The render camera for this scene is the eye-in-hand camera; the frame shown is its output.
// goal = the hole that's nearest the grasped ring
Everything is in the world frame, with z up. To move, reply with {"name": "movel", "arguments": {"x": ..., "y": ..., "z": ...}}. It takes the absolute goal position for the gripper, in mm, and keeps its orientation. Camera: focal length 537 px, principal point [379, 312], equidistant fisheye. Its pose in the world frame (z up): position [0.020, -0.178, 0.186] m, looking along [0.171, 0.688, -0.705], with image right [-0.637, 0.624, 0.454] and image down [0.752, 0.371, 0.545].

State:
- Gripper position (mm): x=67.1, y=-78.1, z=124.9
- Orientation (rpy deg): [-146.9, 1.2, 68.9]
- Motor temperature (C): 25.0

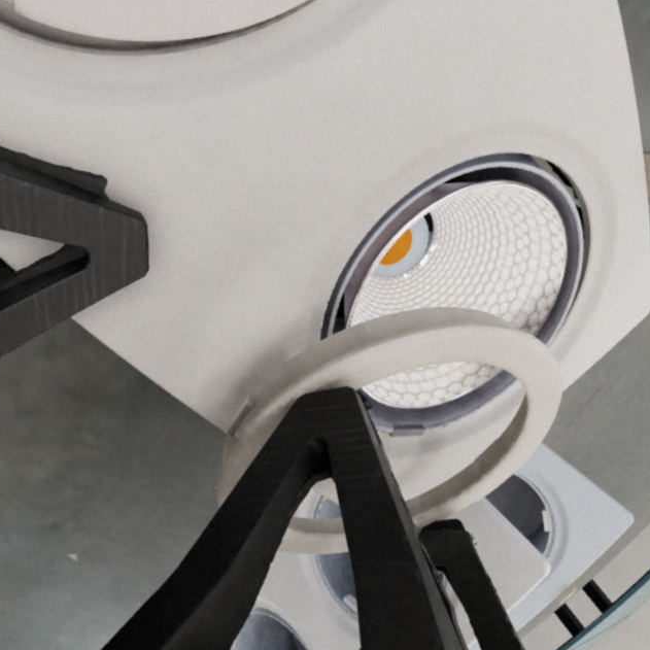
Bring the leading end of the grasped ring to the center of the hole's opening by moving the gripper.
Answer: {"name": "movel", "arguments": {"x": 32.0, "y": -65.6, "z": 112.2}}
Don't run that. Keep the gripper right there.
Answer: {"name": "movel", "arguments": {"x": 67.1, "y": -78.1, "z": 124.9}}
